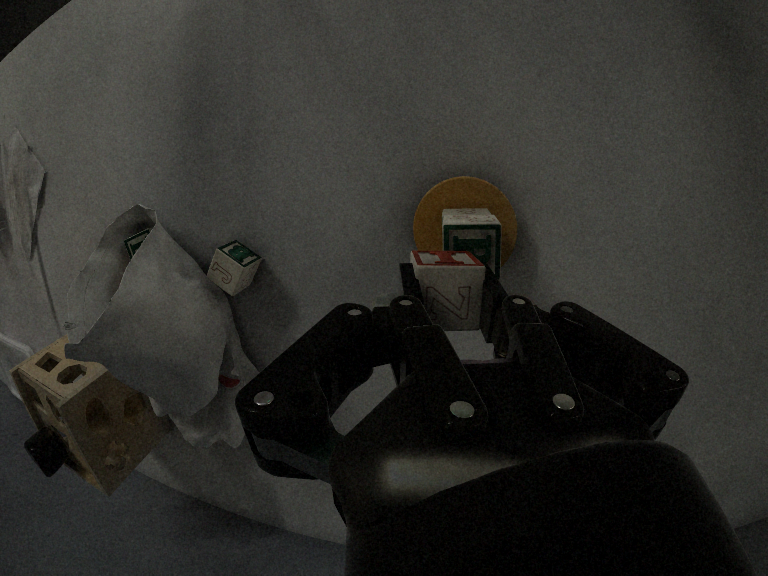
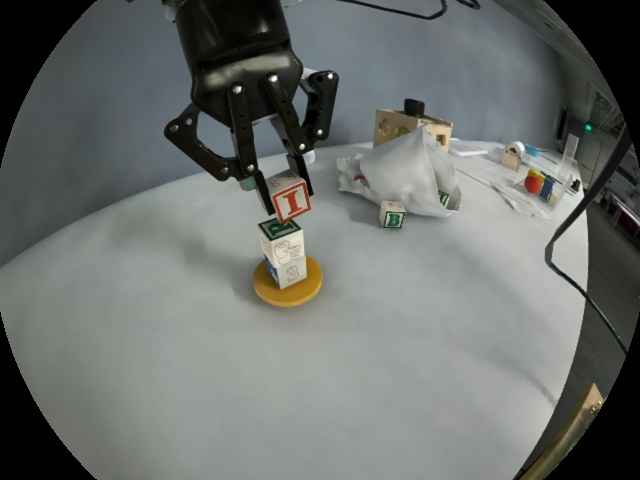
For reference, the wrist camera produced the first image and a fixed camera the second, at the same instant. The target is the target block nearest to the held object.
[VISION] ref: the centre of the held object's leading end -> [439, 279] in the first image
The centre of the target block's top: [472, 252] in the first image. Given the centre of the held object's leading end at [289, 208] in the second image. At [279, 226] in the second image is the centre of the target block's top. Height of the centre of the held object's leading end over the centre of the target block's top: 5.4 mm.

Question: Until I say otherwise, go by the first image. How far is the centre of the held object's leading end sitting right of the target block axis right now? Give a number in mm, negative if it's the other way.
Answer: -17
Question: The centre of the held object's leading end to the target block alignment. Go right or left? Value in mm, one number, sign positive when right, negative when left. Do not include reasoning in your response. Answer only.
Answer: 17
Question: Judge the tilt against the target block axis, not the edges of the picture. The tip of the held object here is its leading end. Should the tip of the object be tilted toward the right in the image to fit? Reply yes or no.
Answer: yes
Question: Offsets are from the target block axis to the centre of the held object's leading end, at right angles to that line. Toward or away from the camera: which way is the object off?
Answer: Away from the camera
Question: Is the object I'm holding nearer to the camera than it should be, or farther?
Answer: It's farther than it should be.
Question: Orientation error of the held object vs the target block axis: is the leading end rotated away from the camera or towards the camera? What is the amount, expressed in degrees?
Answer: 1° away
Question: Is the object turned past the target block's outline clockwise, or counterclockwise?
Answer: clockwise
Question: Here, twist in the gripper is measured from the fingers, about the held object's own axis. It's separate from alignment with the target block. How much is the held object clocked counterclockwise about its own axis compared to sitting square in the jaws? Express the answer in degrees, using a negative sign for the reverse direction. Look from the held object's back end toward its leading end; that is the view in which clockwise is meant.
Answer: 0
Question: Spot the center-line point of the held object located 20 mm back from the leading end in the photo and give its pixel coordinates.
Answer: [446, 292]
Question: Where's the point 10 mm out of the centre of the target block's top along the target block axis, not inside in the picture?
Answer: [473, 257]
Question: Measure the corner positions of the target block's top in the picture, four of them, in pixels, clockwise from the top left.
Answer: [441, 223], [502, 223], [500, 280], [443, 280]
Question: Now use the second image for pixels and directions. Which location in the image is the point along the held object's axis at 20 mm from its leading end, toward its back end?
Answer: [284, 190]
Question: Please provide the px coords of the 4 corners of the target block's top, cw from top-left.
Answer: [256, 223], [287, 213], [303, 229], [270, 242]
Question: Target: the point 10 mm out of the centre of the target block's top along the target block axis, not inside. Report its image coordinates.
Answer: [277, 216]
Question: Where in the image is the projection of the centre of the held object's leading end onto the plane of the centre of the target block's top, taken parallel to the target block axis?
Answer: [290, 213]
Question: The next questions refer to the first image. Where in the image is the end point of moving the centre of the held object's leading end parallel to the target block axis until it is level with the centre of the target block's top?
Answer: [439, 276]
